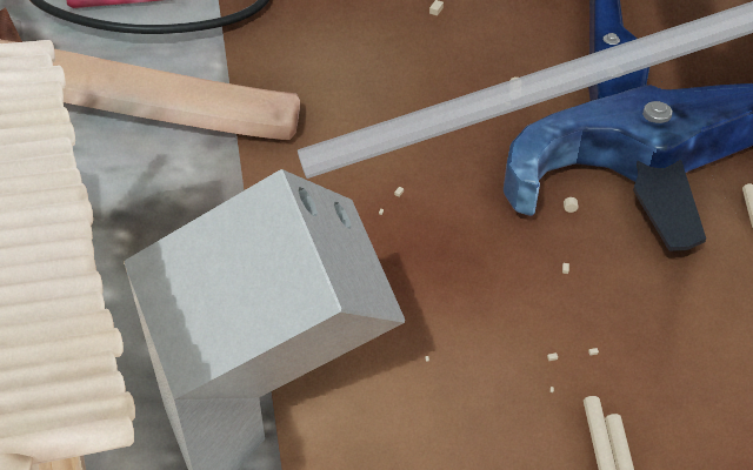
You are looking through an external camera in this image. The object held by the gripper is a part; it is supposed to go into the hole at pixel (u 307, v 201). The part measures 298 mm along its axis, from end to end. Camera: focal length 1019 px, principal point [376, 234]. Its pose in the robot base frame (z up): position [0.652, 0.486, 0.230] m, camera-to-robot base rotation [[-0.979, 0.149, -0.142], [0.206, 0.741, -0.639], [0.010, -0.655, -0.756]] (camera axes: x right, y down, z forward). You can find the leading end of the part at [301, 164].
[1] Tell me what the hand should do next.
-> Swing the part's rear end 12 degrees up in the image and 16 degrees toward the camera, pivoting on its leading end. Move the part 8.3 mm down in the image and 6.5 mm toward the camera. Then slide it straight in.
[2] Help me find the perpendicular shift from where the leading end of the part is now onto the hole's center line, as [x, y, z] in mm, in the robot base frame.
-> [-0.8, 10.4, -1.3]
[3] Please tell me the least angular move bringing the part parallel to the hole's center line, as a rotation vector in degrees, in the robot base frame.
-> [-1, 19, -2]
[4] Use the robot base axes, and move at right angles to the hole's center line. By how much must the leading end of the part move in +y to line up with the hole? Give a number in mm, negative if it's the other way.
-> 10.4
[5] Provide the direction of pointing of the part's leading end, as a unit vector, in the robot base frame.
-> [0.98, 0.05, -0.20]
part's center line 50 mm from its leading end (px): [500, 99]
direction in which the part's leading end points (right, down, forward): [-0.95, 0.31, -0.02]
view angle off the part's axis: 88 degrees
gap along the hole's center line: 1.3 mm
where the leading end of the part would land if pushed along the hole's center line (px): [297, 166]
